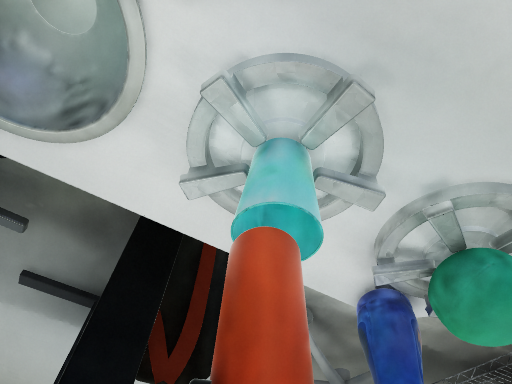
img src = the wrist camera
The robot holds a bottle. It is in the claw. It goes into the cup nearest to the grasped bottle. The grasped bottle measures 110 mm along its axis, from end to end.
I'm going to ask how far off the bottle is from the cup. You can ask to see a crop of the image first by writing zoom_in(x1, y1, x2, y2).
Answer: zoom_in(140, 104, 420, 384)
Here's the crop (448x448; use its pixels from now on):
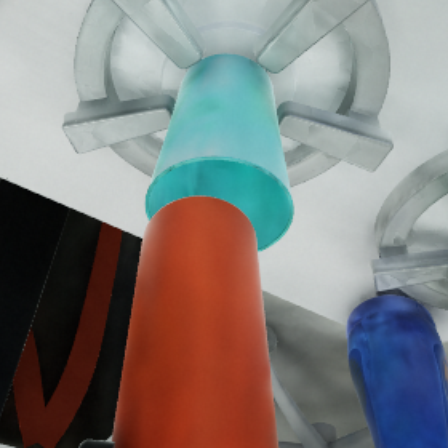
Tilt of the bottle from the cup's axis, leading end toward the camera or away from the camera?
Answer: away
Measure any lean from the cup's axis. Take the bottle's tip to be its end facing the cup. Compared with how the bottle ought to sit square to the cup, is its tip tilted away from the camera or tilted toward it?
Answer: Away from the camera
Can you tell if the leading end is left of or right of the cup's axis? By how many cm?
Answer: 0.52 cm left
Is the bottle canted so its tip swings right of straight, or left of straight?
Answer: Left
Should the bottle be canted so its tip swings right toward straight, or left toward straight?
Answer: Right
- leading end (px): (199, 241)
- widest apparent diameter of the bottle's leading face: 112 px
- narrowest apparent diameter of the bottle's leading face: 90 px
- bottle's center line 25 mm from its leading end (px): (200, 299)
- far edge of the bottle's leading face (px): (197, 284)
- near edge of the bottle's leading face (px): (201, 193)
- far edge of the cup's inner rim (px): (213, 256)
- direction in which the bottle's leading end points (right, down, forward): [0.01, -0.46, 0.89]
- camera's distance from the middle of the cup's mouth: 17.9 cm
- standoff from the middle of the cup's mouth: 1.21 cm
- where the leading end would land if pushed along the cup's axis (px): (202, 212)
